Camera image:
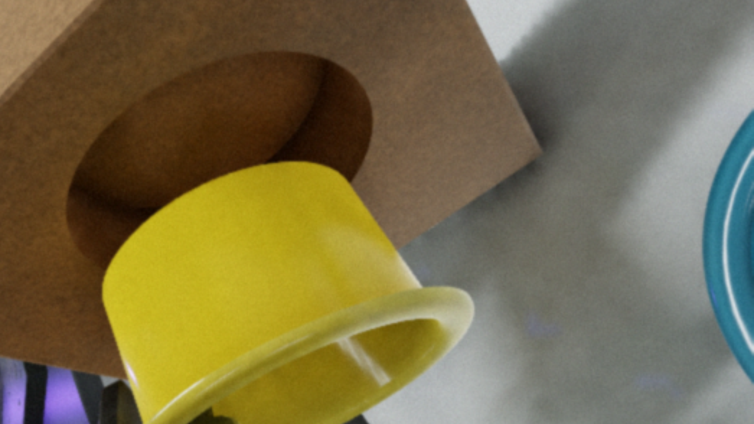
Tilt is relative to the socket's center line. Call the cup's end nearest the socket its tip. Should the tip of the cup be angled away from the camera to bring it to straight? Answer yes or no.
yes
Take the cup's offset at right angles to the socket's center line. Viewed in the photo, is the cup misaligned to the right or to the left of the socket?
Left
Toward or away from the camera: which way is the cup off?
Away from the camera
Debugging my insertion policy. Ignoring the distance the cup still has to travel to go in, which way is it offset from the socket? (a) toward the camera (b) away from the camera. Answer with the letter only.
b
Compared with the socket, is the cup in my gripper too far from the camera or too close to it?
It's too far from the camera.
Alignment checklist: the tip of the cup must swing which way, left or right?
right
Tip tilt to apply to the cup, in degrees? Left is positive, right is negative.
-2°
